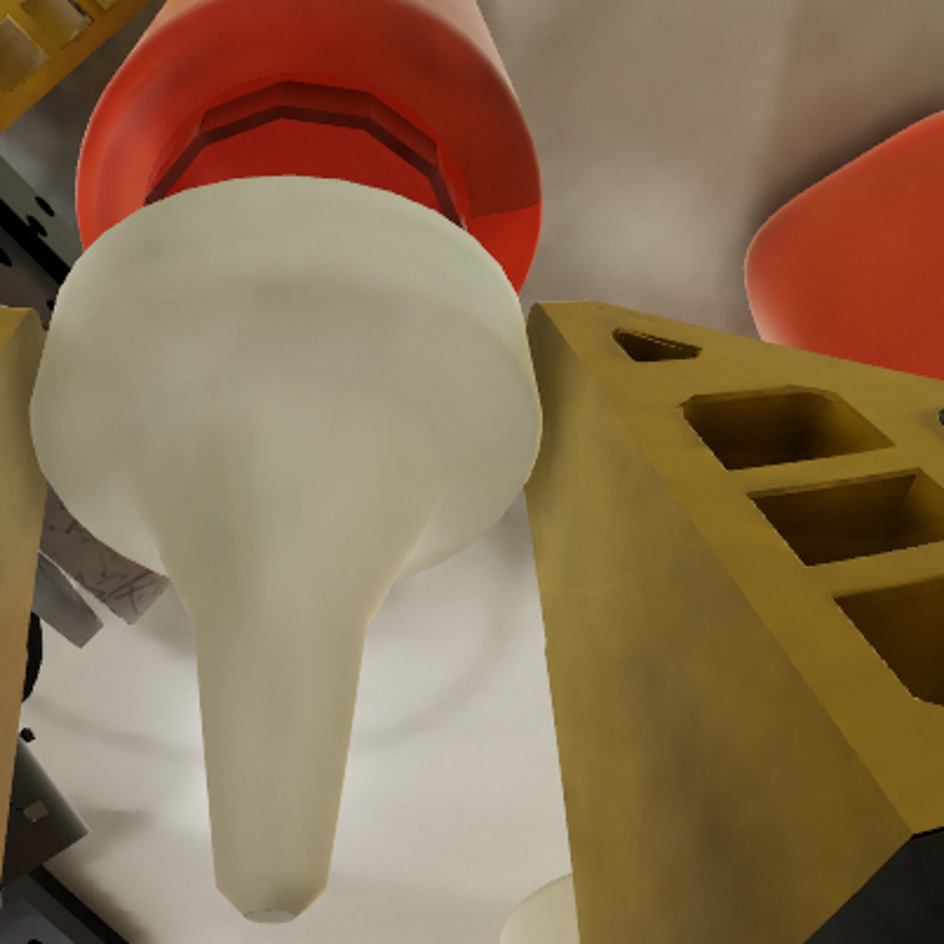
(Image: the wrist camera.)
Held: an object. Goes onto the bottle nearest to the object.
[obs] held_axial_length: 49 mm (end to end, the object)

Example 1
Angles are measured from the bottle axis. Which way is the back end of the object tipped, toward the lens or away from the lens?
Away from the lens

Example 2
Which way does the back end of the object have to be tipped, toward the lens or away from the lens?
Toward the lens

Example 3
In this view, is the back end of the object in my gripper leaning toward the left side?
No

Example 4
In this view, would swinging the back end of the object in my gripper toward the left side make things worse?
No

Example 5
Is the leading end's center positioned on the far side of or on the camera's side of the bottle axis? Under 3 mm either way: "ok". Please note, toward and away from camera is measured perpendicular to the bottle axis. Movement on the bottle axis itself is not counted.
ok

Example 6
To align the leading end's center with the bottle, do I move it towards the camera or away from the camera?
Away

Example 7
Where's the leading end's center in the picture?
[287, 355]

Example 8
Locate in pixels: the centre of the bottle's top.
[300, 261]

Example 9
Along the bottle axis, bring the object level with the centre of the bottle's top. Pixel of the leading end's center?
[302, 245]

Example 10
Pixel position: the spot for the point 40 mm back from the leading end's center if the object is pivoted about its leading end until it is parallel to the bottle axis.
[240, 683]

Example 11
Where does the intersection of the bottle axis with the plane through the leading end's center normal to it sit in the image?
[285, 374]

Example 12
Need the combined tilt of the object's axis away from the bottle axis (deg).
16°

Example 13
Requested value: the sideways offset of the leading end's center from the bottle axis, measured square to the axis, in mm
2 mm
